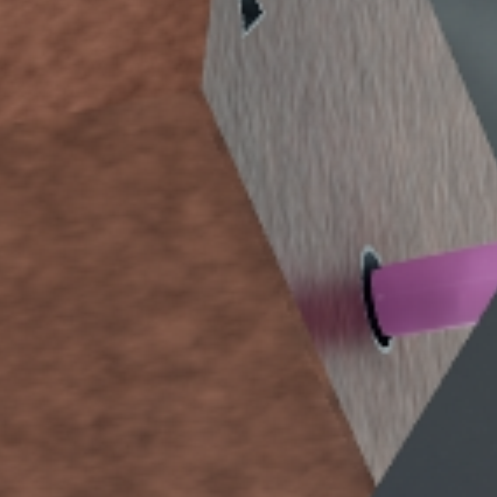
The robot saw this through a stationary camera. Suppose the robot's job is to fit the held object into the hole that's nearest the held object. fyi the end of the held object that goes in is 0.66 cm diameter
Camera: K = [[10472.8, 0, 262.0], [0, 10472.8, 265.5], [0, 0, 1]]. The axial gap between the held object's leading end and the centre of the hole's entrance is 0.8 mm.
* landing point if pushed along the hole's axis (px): (368, 304)
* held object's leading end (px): (379, 302)

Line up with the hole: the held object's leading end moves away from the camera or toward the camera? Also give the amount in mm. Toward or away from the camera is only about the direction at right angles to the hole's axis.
away, 2.7 mm
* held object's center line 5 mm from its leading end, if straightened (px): (444, 291)
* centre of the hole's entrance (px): (377, 299)

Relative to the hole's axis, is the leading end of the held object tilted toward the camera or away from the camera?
toward
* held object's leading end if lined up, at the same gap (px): (387, 297)
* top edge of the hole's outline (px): (368, 251)
